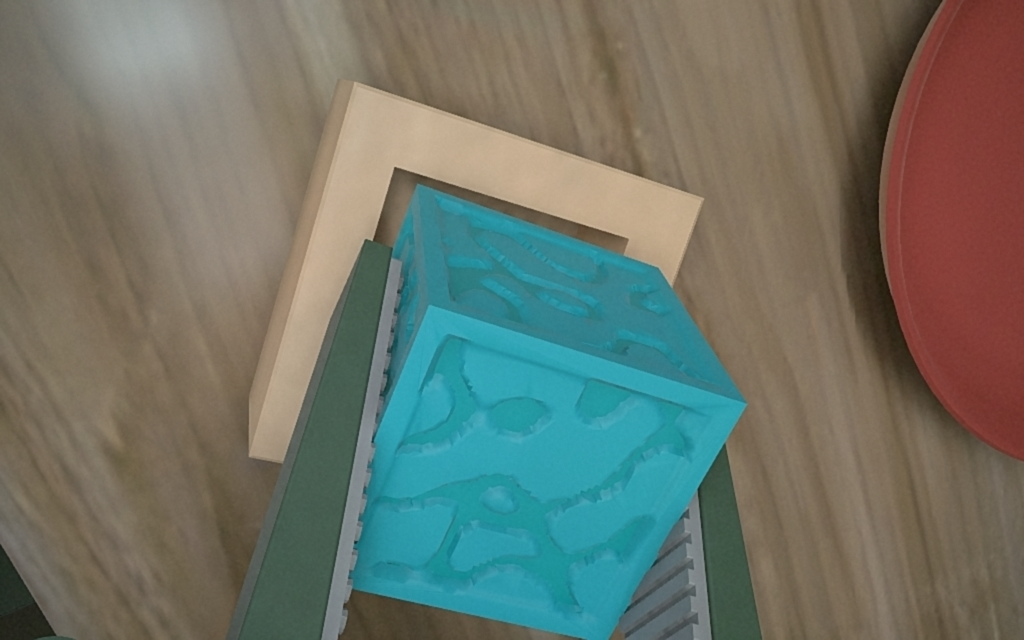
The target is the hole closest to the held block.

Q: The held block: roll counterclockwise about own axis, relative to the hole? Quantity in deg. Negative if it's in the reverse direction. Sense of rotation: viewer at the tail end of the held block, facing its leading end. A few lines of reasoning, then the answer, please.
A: Across its leading end, its midline runs from (372, 301) to (605, 372)
Matched to the hole, that would run from (371, 304) to (606, 369)
So it's rolled about 2° clockwise
Answer: -2
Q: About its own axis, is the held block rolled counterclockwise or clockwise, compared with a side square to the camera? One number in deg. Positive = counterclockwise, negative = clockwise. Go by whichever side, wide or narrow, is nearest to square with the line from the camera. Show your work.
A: Across its leading end, its midline runs from (372, 301) to (605, 372)
Square to the camera, that would run from (370, 365) to (615, 310)
So it's rolled about 33° clockwise
Answer: -33
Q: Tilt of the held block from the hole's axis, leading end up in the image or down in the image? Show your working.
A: Leading end at (493, 338)
50 mm back along its center line: (527, 494)
If it were straight, that would be at (575, 431)
The difference has a component of 61.3 px down in the image
At about 6.16 px/mm, that's 61.3 / 6.16 = 10.0 mm
Its tail end leans asin(10.0 / 50) = 12° that way, so its leading end points up in the image
Answer: up
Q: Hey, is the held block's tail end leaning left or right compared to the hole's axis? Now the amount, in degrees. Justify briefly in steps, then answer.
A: Leading end at (493, 338)
50 mm back along its center line: (527, 494)
If it were straight, that would be at (575, 431)
The difference has a component of 44.2 px left
At about 6.42 px/mm, that's 44.2 / 6.42 = 6.9 mm
Its tail end leans asin(6.9 / 50) = 8° that way, so its leading end points right
Answer: left, 8°
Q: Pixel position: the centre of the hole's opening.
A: (478, 324)
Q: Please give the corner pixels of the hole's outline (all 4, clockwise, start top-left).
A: (394, 166), (629, 238), (551, 461), (321, 413)
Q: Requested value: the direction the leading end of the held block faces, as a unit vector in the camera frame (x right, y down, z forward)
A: [-0.12, -0.45, 0.88]
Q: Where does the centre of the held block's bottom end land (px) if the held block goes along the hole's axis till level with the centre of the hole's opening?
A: (480, 323)
